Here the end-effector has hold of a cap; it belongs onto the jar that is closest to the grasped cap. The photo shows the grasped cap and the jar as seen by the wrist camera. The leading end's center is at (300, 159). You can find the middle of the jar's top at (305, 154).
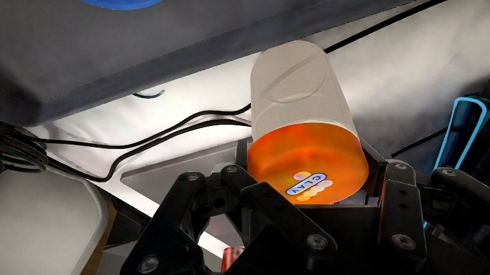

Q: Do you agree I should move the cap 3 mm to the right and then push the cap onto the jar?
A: Yes. It's already straight, so go ahead.
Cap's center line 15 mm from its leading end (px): (304, 180)
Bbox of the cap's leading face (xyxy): [244, 121, 360, 186]
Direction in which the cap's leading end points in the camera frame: [-0.01, -0.78, 0.63]
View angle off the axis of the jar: 56°
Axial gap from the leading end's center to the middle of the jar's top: 3 mm
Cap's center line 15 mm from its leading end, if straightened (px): (304, 180)
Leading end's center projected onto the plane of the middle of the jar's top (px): (300, 155)
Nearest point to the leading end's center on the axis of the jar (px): (306, 158)
